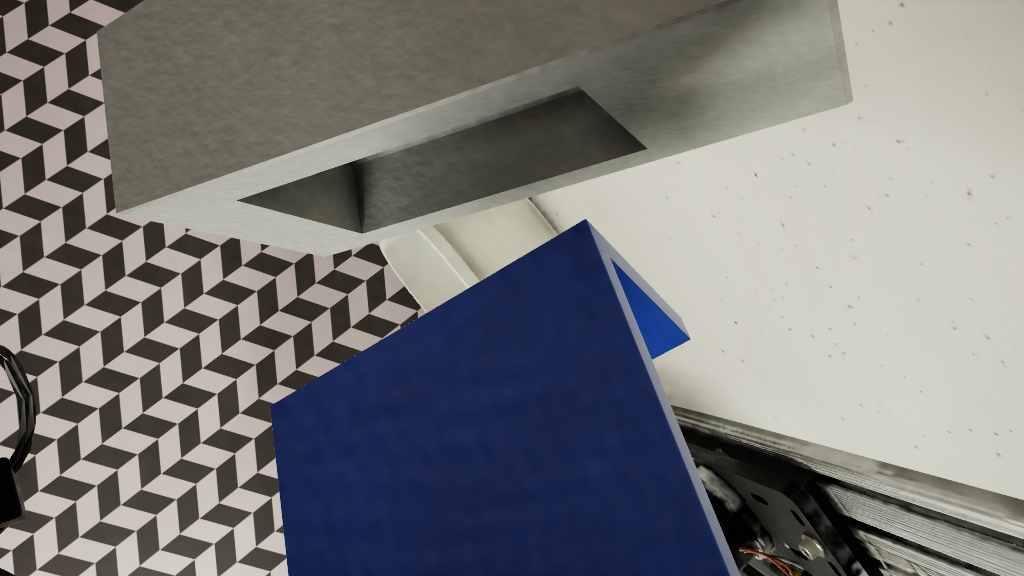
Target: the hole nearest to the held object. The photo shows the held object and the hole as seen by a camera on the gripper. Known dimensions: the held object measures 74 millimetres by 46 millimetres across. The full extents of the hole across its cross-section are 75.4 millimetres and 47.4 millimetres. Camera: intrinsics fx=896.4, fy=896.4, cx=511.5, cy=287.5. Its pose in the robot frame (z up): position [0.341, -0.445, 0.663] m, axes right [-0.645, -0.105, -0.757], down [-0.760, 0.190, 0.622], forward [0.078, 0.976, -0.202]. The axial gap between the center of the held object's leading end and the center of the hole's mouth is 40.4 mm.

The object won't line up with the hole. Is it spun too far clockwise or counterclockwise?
It's spun 2° too far counterclockwise.

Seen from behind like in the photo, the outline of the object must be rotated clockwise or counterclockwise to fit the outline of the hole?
clockwise

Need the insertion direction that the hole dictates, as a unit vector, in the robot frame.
[0.86, 0.00, -0.50]

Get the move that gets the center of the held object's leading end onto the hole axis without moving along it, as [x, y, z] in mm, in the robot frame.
[0.0, -0.1, 0.0]

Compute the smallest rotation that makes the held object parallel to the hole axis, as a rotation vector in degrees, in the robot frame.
[-13, 3, -23]

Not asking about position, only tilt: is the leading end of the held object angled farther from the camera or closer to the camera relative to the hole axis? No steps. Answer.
Farther

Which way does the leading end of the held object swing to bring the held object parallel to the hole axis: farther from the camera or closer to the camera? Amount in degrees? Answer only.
26° closer

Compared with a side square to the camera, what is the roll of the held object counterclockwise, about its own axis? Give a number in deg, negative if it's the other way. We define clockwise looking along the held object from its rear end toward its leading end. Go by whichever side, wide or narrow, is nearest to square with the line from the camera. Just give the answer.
+25
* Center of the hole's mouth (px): (450, 173)
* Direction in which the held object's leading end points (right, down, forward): [-0.25, -0.78, 0.58]
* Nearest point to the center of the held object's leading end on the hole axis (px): (482, 359)
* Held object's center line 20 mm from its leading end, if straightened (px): (499, 456)
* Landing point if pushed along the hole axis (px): (450, 173)
